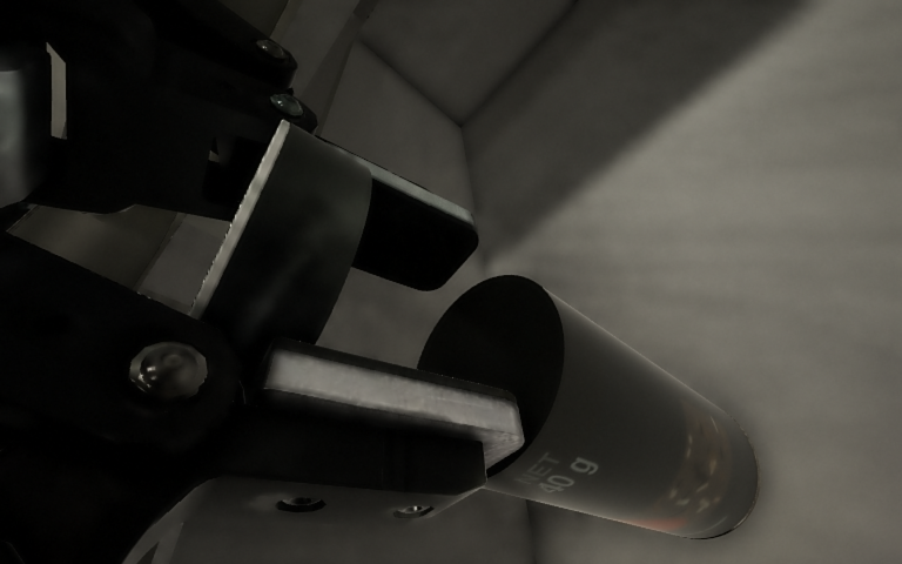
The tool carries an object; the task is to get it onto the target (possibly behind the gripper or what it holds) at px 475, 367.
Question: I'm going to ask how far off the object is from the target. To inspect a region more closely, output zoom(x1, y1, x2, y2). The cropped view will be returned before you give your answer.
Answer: zoom(150, 14, 700, 564)
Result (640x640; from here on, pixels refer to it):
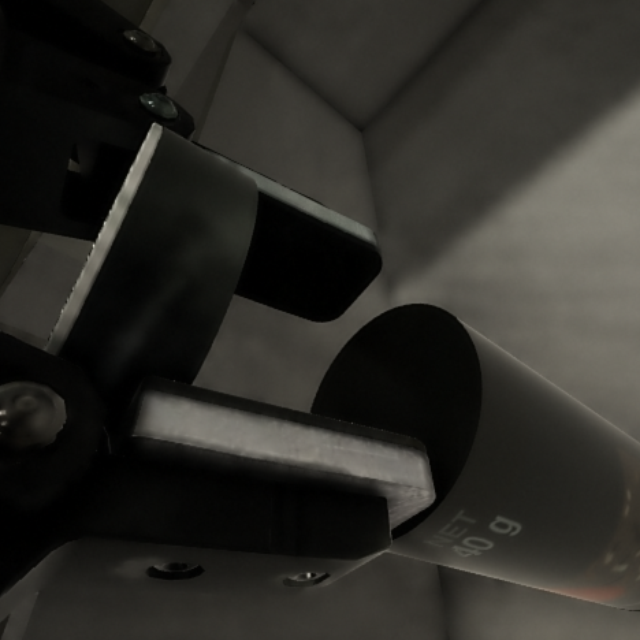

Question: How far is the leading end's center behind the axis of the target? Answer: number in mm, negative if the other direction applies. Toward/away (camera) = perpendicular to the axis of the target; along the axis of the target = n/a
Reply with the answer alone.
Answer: 4.2

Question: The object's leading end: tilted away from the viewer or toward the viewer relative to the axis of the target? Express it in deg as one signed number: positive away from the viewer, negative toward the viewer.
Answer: -2

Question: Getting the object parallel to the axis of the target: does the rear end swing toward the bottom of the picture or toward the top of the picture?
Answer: Up

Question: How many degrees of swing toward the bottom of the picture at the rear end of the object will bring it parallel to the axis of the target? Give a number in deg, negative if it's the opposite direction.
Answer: -4
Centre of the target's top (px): [378, 411]
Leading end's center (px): [182, 309]
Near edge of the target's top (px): [468, 455]
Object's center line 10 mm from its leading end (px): [106, 279]
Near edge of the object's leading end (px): [220, 326]
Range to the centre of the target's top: 8.0 cm
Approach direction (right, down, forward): [0.74, 0.44, 0.51]
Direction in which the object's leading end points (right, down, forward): [0.79, 0.38, 0.48]

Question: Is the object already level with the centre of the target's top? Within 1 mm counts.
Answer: No
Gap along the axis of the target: 35.0 mm
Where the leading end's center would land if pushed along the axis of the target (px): [367, 398]
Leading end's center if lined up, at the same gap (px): [185, 321]
